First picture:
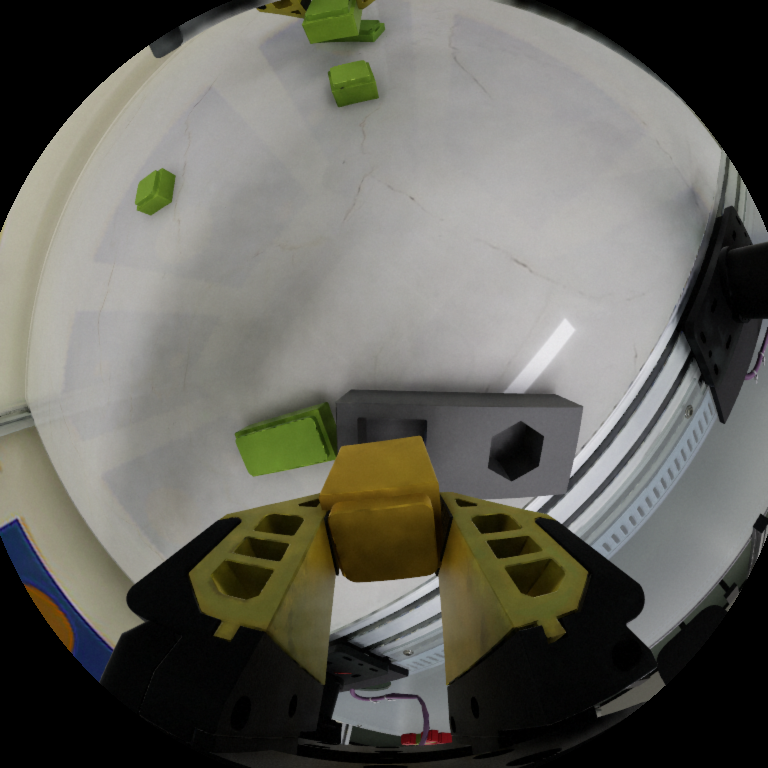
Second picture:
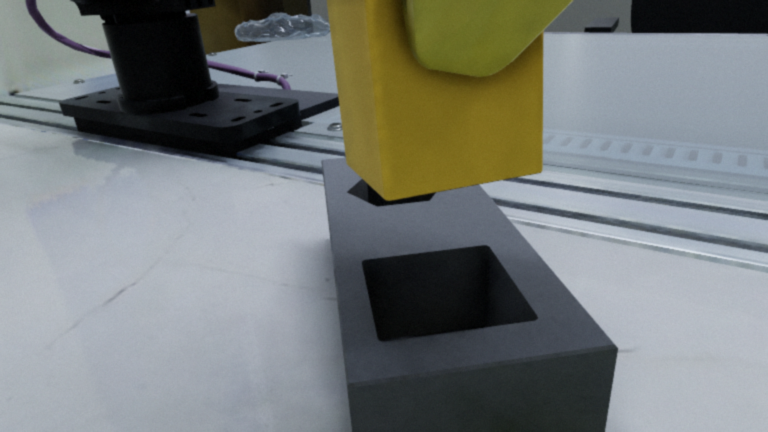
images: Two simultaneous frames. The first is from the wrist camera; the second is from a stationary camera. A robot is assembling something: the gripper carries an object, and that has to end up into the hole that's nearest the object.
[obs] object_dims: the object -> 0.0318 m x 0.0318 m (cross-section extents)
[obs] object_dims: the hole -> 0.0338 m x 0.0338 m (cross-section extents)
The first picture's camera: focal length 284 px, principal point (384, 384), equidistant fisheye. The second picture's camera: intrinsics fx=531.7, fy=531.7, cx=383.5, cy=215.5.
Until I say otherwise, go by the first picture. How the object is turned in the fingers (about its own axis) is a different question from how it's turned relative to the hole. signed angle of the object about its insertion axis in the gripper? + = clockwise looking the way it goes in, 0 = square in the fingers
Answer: -10°
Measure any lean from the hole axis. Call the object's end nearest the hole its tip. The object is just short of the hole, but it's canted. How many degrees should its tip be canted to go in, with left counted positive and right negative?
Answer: -5°
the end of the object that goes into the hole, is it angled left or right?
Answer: left
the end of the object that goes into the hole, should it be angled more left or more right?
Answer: right
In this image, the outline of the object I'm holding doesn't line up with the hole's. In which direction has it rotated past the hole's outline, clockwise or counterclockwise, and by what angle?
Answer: Counterclockwise, 9°.
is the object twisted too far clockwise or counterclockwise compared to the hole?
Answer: counterclockwise
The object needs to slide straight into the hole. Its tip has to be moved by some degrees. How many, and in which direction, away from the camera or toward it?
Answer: 2 degrees, toward the camera.
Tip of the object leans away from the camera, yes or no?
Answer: Yes
